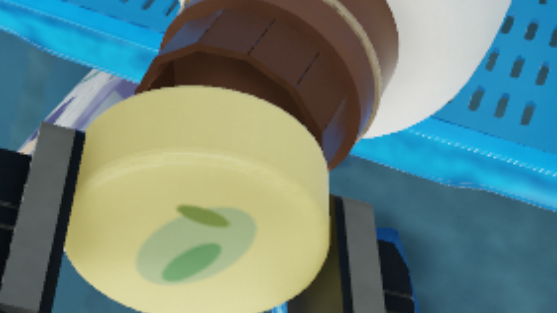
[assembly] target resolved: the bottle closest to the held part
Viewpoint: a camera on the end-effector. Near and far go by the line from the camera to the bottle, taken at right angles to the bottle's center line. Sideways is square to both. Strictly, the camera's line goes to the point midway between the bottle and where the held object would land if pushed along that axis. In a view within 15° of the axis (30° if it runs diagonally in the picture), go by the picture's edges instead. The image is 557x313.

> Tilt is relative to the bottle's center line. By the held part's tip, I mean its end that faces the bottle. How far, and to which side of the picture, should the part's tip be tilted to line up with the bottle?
22° to the right
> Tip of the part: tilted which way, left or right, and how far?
22° to the left
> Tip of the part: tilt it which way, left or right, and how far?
22° to the right
